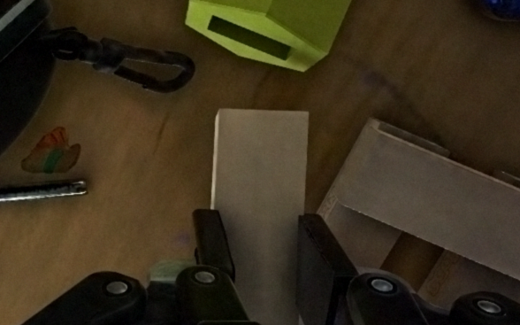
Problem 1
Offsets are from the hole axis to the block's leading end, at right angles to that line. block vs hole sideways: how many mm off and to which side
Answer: 11.0 mm, right

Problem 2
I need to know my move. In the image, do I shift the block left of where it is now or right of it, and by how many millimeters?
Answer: Left of it, 11.0 mm

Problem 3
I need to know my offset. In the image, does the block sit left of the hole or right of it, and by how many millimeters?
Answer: Right of it, 11.0 mm

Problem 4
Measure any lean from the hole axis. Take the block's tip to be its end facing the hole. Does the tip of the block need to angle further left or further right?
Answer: Further right

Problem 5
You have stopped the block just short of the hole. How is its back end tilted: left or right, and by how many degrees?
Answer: Right, 20°

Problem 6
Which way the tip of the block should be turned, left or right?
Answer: It should be turned to the right.

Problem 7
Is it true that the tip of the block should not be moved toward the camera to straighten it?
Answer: No

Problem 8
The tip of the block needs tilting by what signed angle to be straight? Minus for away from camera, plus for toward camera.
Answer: +2°
